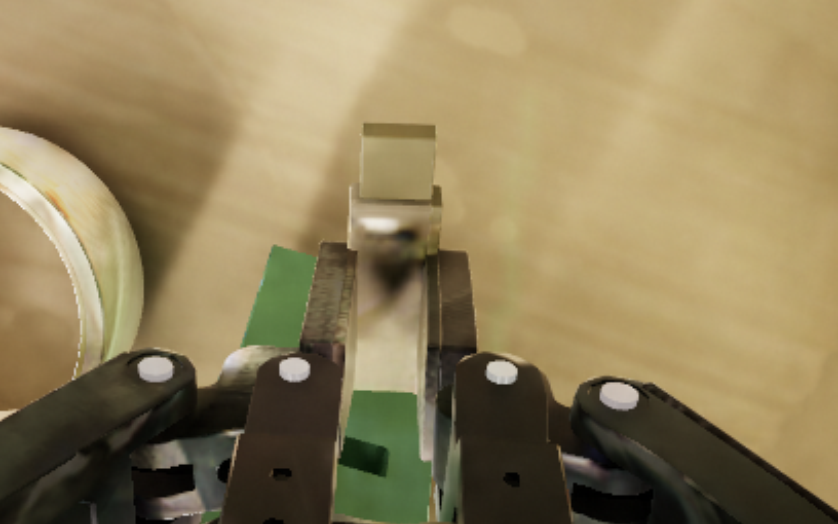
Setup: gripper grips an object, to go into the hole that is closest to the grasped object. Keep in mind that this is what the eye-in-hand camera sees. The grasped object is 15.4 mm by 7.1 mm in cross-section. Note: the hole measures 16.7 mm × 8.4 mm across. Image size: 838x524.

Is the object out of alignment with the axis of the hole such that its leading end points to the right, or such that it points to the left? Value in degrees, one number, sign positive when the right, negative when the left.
12.5

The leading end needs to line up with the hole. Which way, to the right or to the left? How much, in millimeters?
1.2 mm left

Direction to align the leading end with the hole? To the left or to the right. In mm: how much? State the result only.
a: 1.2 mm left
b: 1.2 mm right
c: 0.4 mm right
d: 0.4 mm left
a

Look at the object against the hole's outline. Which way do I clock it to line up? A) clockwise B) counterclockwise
A

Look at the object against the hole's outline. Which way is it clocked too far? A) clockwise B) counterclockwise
B

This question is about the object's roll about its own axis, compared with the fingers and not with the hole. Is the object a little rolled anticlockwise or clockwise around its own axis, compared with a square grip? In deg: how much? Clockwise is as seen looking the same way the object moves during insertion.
2.0° anticlockwise

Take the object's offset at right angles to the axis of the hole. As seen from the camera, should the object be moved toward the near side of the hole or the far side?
far

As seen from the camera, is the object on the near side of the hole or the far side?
near
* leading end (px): (383, 380)
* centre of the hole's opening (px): (349, 452)
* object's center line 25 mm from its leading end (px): (390, 280)
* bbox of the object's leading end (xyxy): [343, 366, 424, 395]
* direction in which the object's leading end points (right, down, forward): [-0.02, 0.77, 0.64]
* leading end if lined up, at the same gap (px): (379, 374)
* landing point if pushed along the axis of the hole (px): (353, 459)
